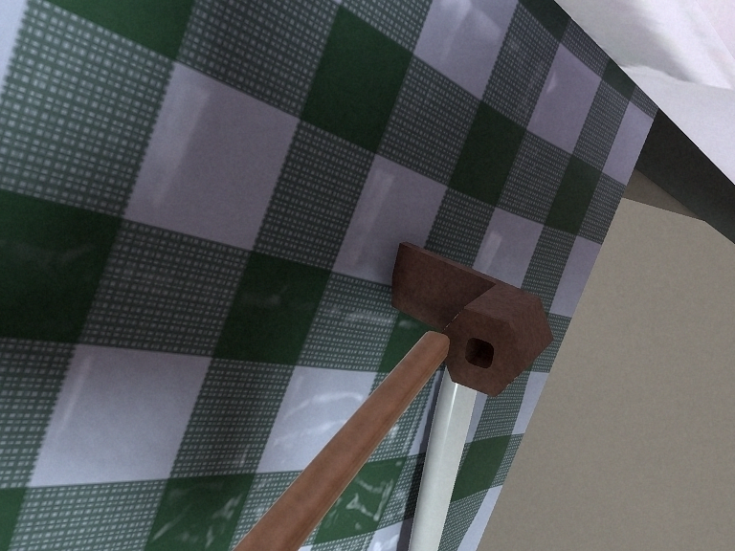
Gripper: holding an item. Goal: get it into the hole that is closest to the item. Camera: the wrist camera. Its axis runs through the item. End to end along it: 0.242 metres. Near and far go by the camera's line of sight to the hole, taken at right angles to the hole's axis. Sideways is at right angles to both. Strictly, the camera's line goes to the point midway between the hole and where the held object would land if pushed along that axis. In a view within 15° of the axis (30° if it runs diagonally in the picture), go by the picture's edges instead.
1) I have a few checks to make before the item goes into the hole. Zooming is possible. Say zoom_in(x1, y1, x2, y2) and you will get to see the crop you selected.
zoom_in(350, 260, 540, 450)
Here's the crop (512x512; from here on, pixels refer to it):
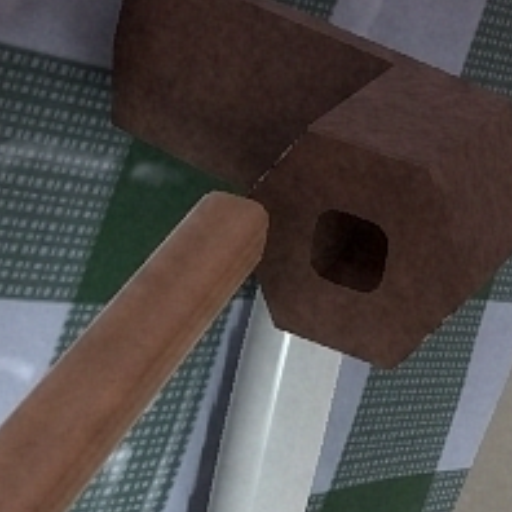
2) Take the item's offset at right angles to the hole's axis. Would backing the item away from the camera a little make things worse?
Yes
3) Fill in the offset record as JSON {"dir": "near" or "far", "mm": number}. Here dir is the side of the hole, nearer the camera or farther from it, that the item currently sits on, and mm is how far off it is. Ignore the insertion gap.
{"dir": "far", "mm": 3.5}
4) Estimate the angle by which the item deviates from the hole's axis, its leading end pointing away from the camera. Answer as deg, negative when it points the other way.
5
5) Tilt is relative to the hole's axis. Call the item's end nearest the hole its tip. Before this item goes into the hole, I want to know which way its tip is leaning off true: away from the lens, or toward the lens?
Away from the lens
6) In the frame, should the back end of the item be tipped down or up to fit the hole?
up
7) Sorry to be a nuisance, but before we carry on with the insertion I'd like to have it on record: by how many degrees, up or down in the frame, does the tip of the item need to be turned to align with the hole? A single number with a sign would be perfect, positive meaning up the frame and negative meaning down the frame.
-7°
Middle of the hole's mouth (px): (348, 251)
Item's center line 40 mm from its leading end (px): (50, 448)
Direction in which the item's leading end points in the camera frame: [0.39, -0.30, 0.87]
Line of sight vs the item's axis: 29°
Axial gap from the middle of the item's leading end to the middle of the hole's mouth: 5.6 mm
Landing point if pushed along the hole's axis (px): (264, 201)
